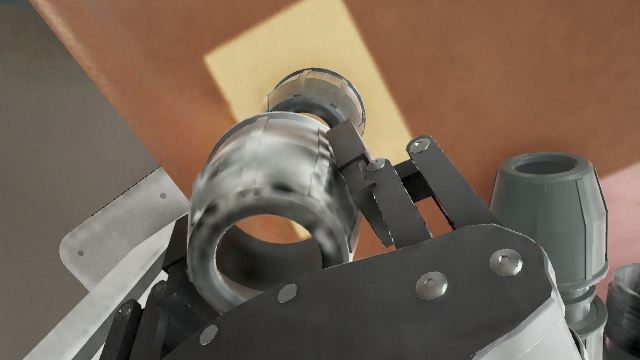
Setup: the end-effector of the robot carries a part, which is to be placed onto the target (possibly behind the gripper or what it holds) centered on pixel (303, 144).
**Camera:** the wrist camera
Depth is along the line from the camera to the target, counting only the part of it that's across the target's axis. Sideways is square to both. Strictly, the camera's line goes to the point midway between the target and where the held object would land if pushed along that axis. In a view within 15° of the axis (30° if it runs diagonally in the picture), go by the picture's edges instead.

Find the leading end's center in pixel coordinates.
(281, 186)

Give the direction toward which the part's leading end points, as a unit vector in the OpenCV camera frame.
[-0.02, -0.36, 0.93]

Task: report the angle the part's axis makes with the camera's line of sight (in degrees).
22 degrees

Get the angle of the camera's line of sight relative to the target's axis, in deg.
17 degrees

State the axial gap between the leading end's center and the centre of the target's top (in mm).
31.7 mm

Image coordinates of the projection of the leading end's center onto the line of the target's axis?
(290, 171)

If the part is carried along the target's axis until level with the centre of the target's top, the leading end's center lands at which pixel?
(296, 156)

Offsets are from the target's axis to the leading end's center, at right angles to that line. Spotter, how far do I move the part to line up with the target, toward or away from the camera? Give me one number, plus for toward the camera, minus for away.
+5.6 mm

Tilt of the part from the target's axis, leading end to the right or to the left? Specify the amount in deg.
left, 6 degrees

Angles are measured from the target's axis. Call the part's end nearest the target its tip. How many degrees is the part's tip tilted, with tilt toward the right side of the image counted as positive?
-6°

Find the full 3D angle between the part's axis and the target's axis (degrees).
6 degrees
